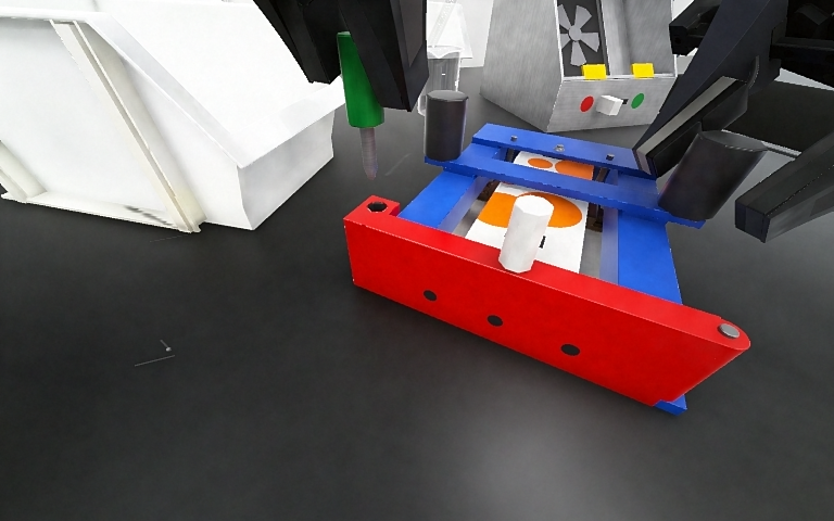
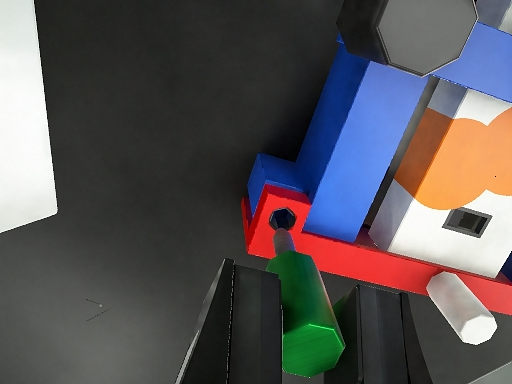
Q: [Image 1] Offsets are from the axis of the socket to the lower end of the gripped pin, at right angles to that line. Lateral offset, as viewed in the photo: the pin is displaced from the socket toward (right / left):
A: Left

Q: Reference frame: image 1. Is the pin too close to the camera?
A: No.
